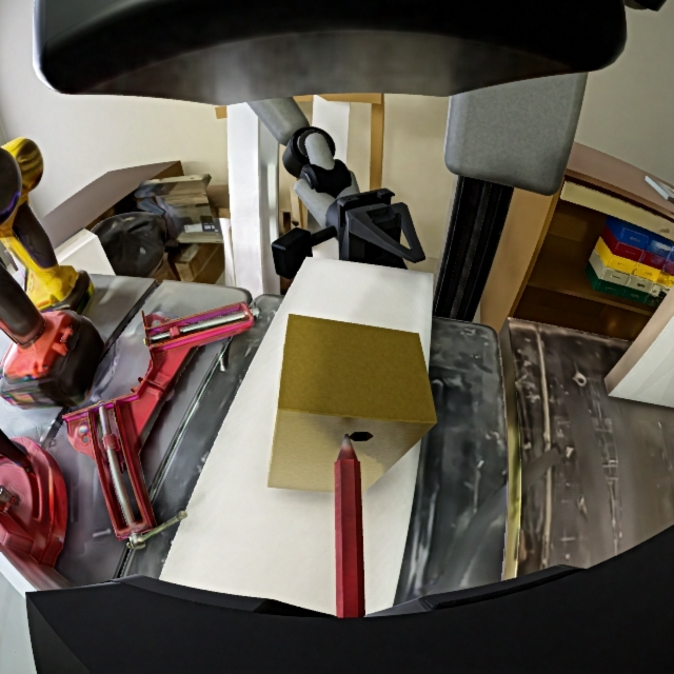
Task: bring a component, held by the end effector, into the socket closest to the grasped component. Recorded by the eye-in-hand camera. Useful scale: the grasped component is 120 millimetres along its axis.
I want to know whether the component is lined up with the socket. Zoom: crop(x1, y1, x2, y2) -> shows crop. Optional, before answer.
crop(250, 390, 420, 560)
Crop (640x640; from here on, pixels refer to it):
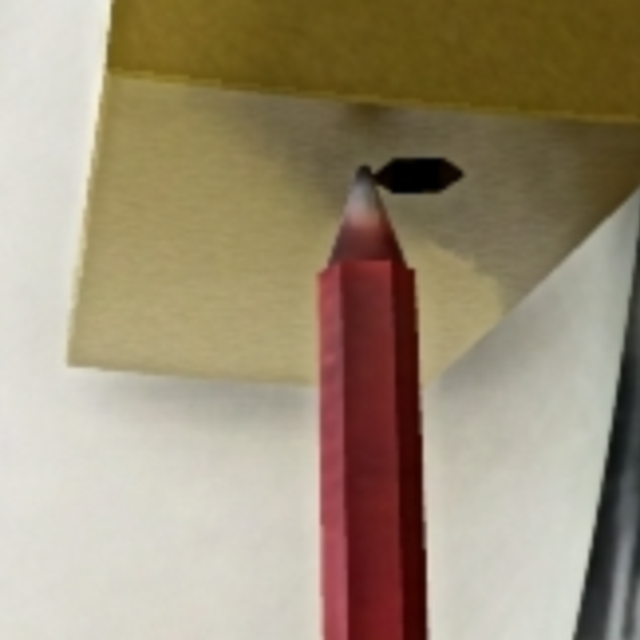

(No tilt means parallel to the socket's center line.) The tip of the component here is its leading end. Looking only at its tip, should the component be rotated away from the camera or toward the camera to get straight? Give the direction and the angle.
Away from the camera, 6°

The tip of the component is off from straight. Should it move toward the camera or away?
away
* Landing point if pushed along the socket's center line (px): [363, 149]
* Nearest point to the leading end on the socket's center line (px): [418, 190]
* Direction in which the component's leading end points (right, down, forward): [-0.01, -0.81, 0.59]

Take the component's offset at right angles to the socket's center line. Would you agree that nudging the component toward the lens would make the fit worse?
Yes

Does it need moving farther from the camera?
Yes.
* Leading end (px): [363, 164]
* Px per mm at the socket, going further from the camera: 4.4
